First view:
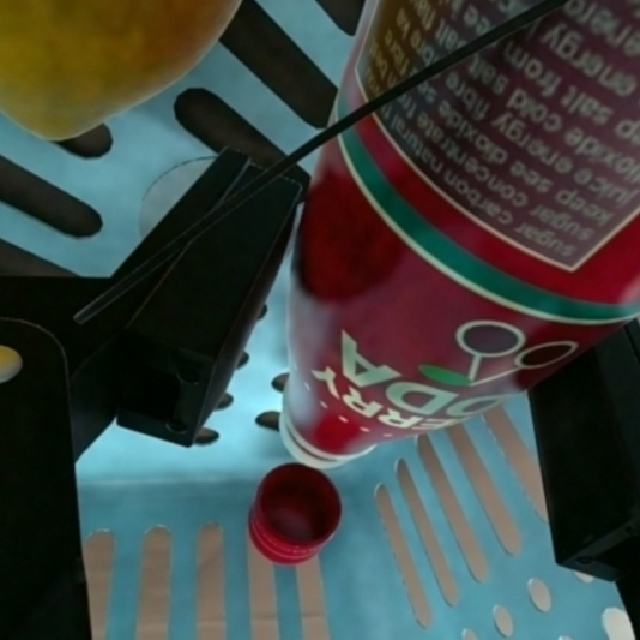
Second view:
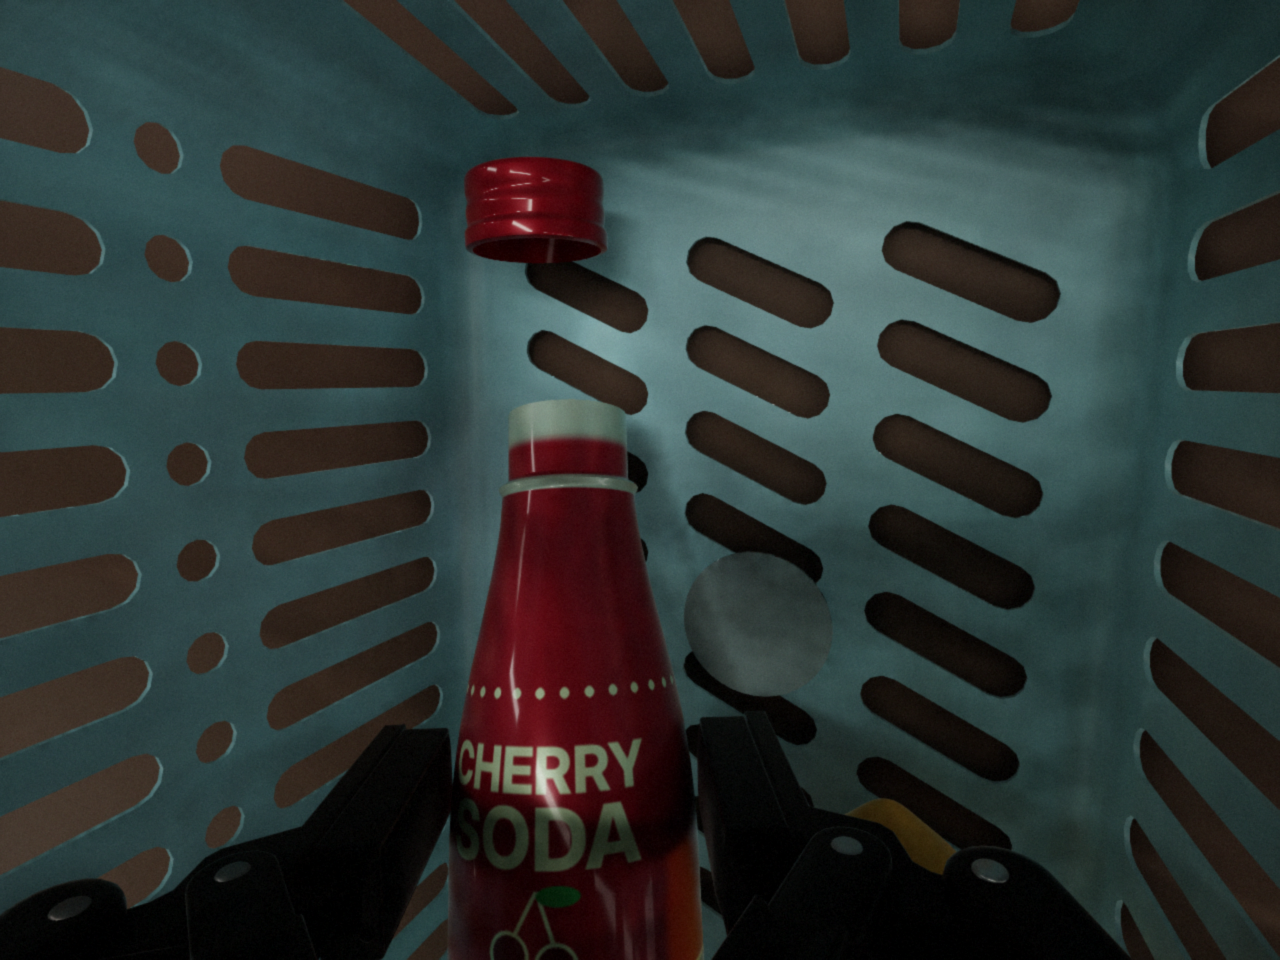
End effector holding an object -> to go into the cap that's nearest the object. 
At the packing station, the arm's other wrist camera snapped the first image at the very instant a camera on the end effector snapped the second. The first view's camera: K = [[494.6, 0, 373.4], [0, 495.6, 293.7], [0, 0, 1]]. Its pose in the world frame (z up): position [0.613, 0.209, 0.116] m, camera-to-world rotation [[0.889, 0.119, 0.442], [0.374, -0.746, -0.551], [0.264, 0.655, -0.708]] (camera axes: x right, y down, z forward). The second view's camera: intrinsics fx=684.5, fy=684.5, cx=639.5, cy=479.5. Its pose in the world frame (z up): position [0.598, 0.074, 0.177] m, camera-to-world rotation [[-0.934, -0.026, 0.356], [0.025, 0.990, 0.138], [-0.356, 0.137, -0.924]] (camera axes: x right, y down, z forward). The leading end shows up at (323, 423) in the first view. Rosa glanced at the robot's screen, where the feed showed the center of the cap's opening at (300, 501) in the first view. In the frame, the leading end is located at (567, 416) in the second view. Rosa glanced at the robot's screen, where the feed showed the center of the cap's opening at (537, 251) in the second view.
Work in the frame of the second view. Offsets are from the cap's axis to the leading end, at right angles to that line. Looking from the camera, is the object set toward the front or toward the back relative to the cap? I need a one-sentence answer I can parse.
It is set toward the back.

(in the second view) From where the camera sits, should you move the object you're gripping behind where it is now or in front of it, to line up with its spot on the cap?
In front

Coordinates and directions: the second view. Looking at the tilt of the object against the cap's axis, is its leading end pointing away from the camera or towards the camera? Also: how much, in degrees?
18° away

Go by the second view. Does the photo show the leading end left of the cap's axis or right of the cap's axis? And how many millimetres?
5.5 mm right

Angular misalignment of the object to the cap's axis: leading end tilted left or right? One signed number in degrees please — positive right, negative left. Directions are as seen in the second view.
1

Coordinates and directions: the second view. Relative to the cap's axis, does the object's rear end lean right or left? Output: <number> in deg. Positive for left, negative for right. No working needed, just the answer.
1
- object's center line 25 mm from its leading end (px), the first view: (343, 395)
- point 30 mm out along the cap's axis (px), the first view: (326, 455)
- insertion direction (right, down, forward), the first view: [-0.37, 0.75, 0.55]
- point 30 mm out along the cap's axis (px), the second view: (543, 382)
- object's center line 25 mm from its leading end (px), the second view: (569, 517)
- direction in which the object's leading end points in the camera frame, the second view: [-0.04, -0.98, 0.18]
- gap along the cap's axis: 38.6 mm
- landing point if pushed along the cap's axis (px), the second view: (561, 254)
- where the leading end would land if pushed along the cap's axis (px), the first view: (290, 486)

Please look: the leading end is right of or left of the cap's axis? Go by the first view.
left

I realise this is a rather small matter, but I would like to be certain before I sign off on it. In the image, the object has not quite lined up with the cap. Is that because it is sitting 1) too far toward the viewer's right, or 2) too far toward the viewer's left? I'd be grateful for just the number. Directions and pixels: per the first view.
2
